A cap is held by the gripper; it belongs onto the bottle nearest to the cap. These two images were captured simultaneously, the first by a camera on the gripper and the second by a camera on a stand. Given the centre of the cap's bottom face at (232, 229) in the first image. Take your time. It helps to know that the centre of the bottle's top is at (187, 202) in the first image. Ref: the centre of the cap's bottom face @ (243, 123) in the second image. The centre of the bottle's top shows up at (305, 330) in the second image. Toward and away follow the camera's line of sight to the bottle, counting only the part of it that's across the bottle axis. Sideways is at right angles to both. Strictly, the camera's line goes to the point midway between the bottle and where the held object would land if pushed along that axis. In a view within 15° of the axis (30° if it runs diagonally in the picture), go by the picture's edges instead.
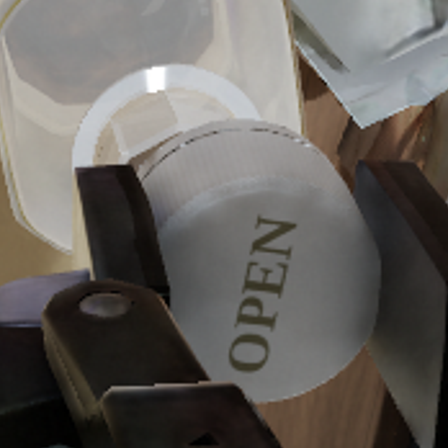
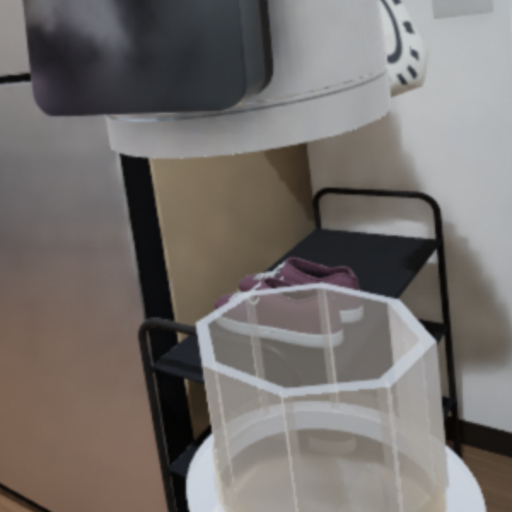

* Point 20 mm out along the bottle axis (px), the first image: (208, 253)
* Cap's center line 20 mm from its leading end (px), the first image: (260, 290)
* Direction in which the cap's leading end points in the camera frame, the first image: [0.01, -0.30, 0.95]
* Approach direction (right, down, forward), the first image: [0.00, -0.31, 0.95]
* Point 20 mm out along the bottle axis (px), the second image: (284, 161)
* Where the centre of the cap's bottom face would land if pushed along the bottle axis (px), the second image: (269, 315)
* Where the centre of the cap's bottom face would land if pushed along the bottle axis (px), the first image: (204, 171)

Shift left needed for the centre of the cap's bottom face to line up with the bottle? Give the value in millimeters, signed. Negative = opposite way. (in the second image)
-3.8

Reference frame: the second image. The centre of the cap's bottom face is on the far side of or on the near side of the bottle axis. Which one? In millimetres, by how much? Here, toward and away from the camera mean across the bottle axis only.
Far side, 4.1 mm

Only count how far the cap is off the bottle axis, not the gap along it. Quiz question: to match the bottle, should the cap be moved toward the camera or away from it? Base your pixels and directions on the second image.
Toward it

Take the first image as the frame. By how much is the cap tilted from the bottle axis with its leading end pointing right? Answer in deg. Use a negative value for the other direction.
0

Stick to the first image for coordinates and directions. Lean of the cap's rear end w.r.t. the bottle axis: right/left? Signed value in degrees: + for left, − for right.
0

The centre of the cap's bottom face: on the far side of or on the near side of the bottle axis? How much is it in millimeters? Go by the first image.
Near side, 3.6 mm
